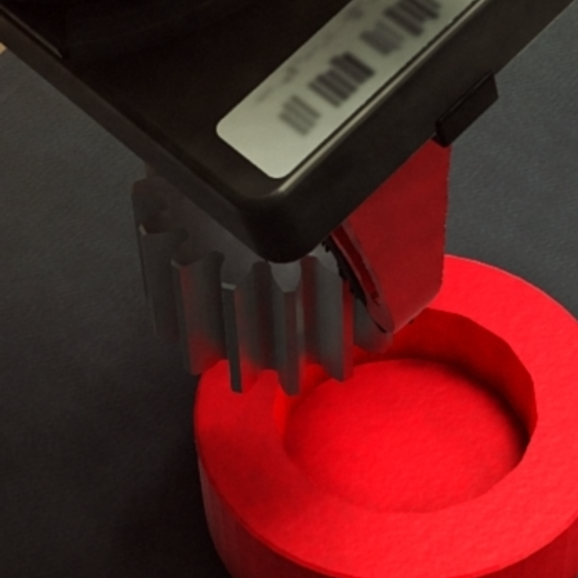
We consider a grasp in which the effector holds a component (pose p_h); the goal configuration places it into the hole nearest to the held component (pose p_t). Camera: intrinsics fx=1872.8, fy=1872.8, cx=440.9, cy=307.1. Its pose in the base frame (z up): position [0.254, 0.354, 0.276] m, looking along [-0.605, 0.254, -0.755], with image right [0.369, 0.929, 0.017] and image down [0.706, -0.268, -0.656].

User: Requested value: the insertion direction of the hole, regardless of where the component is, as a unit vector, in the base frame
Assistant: [0.00, 0.00, -1.00]

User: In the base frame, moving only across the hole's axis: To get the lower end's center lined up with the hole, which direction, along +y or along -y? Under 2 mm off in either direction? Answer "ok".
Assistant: +y

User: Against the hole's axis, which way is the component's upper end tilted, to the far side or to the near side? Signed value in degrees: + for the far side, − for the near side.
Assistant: -1

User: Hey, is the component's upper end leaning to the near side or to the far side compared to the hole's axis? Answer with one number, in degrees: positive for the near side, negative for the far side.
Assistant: 1

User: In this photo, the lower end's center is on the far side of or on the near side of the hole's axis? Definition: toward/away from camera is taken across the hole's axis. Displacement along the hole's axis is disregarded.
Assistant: Far side

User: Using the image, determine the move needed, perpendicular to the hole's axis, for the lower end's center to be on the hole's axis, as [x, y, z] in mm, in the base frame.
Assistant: [8.9, 18.6, 0.0]

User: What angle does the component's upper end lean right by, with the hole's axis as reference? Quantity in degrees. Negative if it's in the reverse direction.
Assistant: 1

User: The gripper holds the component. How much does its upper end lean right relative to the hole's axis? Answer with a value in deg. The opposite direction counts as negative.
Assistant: 1

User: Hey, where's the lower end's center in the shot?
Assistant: (279, 293)

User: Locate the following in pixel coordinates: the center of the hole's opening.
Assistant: (405, 405)

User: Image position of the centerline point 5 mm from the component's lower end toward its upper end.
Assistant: (278, 273)

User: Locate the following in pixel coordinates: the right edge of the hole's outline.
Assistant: (537, 400)

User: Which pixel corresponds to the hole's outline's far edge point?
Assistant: (399, 305)

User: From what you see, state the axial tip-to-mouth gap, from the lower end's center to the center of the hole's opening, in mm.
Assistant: 27

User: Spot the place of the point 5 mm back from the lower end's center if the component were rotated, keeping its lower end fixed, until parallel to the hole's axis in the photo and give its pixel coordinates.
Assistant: (277, 272)

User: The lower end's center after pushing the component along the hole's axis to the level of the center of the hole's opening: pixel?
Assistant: (286, 397)

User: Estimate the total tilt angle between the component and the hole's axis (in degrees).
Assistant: 1
